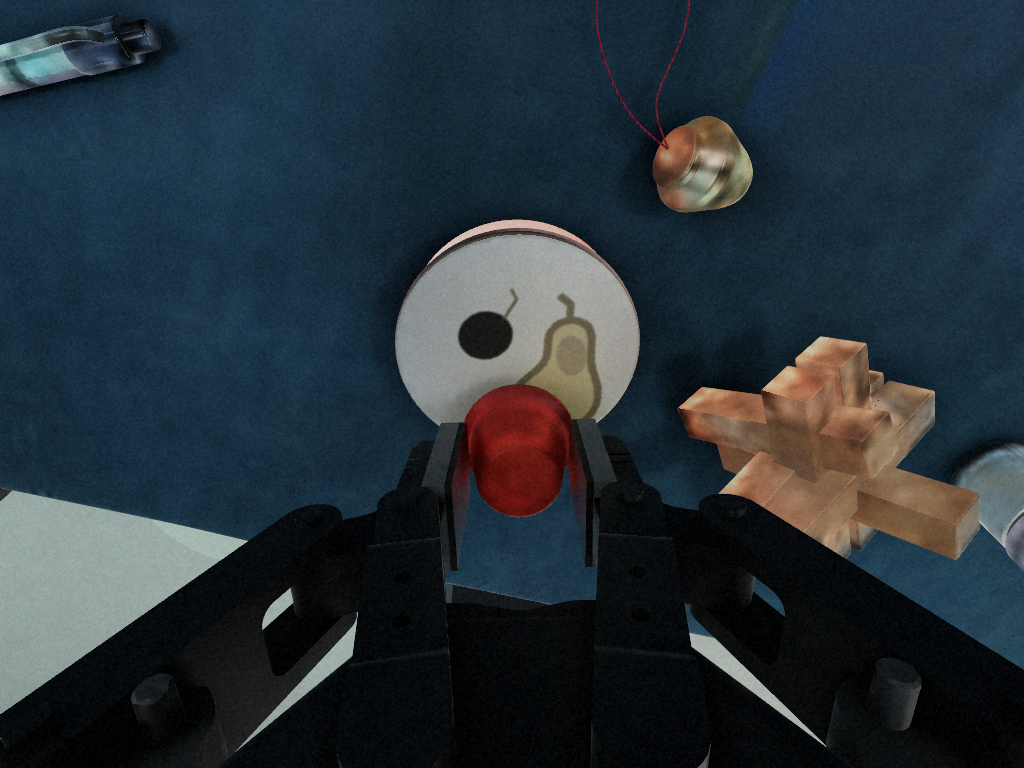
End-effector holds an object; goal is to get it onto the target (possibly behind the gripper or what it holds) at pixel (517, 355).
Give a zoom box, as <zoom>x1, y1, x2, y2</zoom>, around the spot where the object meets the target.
<zoom>250, 50, 830, 630</zoom>
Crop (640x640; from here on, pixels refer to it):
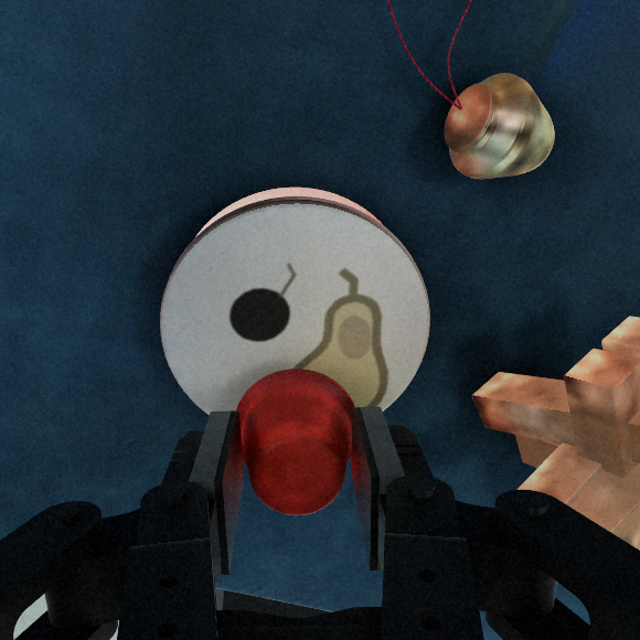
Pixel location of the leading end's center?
(296, 427)
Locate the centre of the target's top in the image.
(295, 336)
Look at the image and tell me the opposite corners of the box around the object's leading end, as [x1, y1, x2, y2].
[233, 368, 359, 482]
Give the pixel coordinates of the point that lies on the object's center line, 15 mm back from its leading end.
(296, 453)
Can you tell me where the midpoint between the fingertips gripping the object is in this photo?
(296, 455)
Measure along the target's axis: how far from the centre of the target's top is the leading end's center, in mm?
10.5 mm
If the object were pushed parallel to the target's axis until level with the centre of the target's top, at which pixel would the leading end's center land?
(295, 405)
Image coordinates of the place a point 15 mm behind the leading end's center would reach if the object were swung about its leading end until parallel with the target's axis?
(298, 463)
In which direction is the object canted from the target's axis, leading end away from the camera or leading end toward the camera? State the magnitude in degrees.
11 deg away
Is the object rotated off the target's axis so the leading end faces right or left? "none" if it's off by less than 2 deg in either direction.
none
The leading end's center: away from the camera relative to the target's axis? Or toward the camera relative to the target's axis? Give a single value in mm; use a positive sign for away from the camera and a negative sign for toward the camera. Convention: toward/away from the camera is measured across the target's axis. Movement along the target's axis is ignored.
21.9
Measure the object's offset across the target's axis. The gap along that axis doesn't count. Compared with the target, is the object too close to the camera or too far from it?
Too far
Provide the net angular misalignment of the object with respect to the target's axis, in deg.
11
